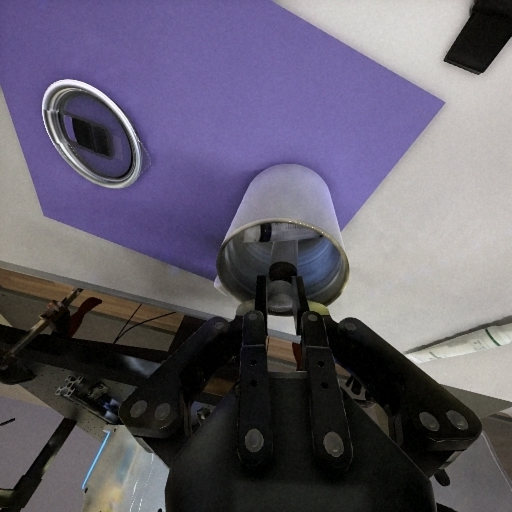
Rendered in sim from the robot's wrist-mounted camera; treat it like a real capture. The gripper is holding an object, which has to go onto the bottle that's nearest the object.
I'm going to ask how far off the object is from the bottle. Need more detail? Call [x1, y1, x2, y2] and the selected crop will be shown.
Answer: [230, 240, 330, 340]
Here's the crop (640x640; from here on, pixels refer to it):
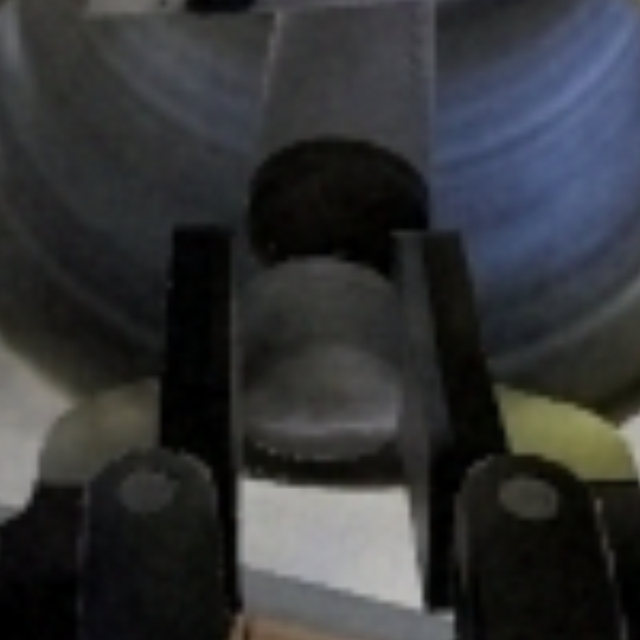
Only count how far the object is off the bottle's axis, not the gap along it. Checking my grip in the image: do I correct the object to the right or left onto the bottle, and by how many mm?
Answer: Right, 1.5 mm
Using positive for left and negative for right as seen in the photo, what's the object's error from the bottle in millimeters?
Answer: +1.5 mm
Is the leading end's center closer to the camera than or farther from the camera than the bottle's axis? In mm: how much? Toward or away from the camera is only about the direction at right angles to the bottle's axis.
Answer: 0.8 mm farther
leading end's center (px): x=317, y=317
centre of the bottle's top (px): x=331, y=285
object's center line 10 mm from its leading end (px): x=320, y=383
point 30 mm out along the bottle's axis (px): x=315, y=489
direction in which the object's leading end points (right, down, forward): [0.04, -0.64, 0.77]
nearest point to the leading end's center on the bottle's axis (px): x=329, y=315
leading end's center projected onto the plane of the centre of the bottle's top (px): x=319, y=288
